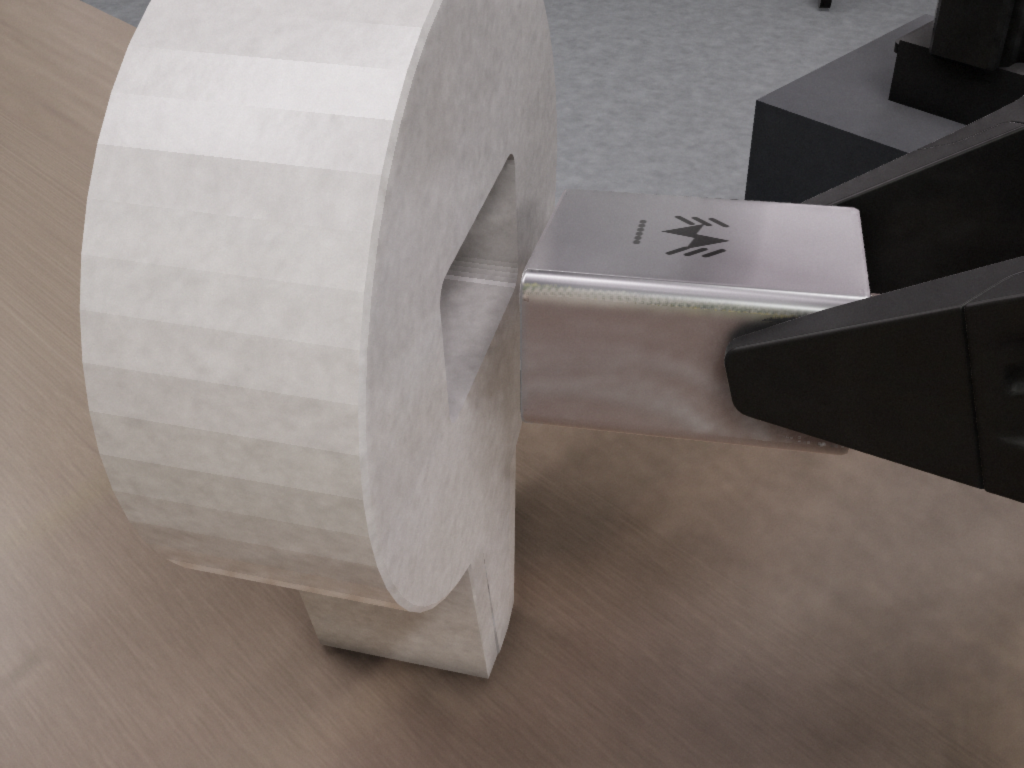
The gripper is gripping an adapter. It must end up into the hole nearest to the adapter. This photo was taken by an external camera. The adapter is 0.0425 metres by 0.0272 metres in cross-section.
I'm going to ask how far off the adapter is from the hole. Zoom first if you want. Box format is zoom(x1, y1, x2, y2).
zoom(390, 120, 880, 610)
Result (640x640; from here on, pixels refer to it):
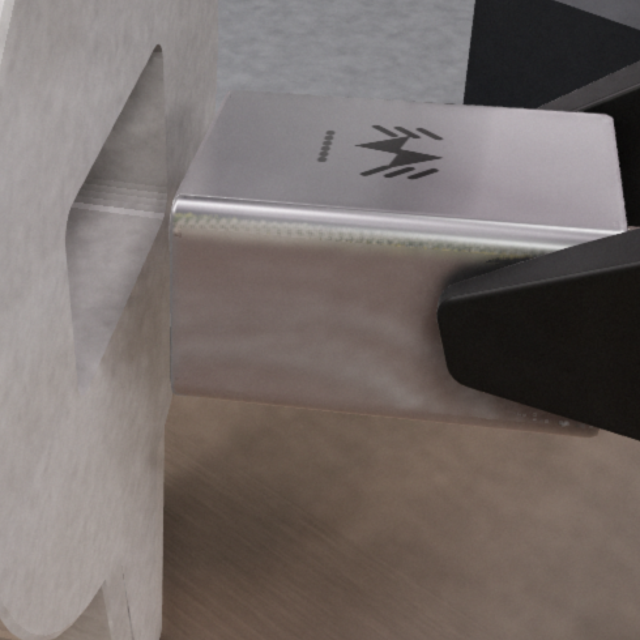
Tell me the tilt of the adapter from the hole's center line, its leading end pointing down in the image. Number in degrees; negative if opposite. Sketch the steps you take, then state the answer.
Leading end at [199, 234]
30 mm back along its center line: [430, 253]
If it were straight, that would be at [428, 264]
The difference has a component of 11.1 px up in the image
At about 7.87 px/mm, that's 11.1 / 7.87 = 1.4 mm
Its back end leans asin(1.4 / 30) = 3° that way, so its leading end points down in the image
=> 3
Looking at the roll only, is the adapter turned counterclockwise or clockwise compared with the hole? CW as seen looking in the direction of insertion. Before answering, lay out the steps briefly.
Across its leading end, its midline runs from [199, 325] to [199, 137]
Matched to the hole, that would run from [202, 314] to [196, 146]
So it's rolled about 11° clockwise
=> clockwise
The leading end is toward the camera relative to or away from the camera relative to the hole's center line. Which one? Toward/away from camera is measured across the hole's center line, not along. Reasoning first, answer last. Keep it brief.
Leading end at [199, 234], hole at [122, 214]
Gap along the axis ≈ 10.0 mm
Pushed straight in, it lands at [126, 224]
Its miss has a component of 5.6 px away from the camera
Scale that way ≈ 1.88 px/mm
Offset = 5.6 / 1.88 = 3.0 mm
=> away
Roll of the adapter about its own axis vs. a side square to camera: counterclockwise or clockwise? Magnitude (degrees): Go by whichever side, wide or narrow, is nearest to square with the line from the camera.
counterclockwise, 26°
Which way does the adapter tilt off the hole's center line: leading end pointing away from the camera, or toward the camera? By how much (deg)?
toward, 2°
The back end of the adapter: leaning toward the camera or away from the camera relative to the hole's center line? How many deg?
away, 2°
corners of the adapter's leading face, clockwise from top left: [228, 81], [226, 257], [167, 405], [165, 204]
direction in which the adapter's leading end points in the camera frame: [-0.98, -0.10, 0.19]
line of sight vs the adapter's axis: 80°
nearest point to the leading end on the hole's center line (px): [196, 223]
